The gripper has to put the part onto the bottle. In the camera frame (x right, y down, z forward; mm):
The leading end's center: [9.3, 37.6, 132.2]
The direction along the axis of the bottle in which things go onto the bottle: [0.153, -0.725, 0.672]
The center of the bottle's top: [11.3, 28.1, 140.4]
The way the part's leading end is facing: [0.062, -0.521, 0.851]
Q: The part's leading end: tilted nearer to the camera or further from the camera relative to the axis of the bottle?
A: Further

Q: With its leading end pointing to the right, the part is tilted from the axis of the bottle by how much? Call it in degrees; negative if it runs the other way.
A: -5

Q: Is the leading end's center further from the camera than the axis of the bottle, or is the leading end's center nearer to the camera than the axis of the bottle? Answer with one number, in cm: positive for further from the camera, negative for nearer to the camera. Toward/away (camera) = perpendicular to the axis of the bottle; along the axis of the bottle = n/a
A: 0.05
